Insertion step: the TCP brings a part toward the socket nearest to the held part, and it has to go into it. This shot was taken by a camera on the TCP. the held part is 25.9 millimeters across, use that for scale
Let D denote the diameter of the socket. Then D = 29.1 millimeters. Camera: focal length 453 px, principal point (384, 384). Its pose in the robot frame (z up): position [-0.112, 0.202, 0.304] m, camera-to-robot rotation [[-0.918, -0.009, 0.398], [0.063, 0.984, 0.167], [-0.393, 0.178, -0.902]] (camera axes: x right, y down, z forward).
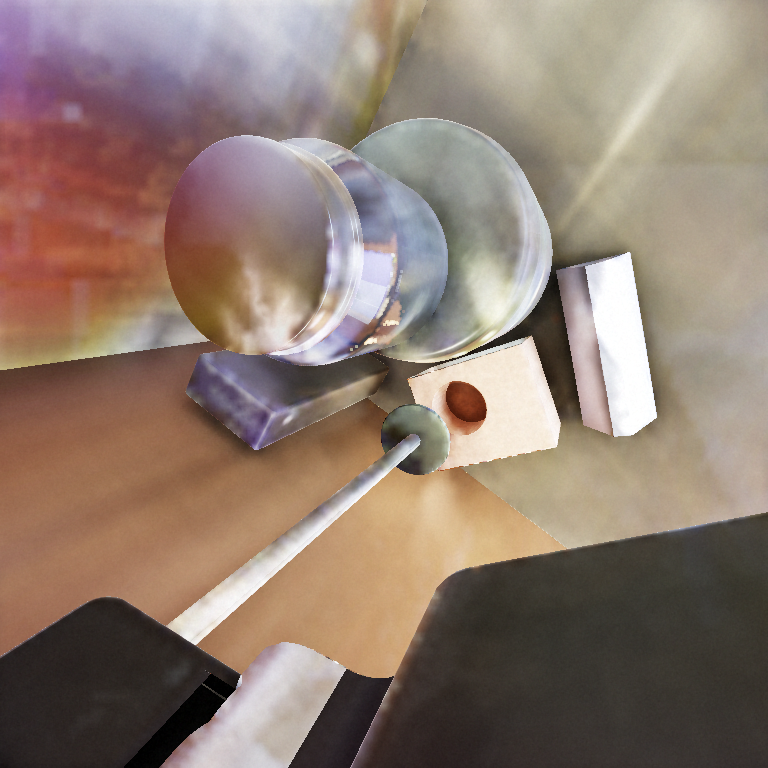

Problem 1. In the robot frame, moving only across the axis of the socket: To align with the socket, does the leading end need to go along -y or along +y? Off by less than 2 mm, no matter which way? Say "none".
+y
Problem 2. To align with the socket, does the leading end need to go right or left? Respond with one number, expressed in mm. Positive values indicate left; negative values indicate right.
4
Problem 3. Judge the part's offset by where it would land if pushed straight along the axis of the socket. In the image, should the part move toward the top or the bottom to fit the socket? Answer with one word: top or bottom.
bottom
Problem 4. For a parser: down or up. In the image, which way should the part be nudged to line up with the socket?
down
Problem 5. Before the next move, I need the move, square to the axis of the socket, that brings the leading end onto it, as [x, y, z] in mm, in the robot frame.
[4.2, 7.4, 0.0]
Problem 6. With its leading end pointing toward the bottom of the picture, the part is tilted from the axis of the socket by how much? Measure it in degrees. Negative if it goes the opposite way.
0
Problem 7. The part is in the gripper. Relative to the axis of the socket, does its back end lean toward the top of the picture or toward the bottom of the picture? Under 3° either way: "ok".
ok
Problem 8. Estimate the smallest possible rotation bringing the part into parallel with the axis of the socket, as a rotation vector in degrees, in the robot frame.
[0, 0, 0]
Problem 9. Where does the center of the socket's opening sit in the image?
(458, 408)
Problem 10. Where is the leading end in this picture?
(415, 438)
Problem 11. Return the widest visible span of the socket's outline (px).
57
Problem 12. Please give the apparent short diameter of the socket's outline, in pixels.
52
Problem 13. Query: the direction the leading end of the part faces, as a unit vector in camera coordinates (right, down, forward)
[0.40, -0.17, 0.90]
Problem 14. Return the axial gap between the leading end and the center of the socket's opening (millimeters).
79
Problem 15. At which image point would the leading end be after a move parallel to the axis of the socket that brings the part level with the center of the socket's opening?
(466, 394)
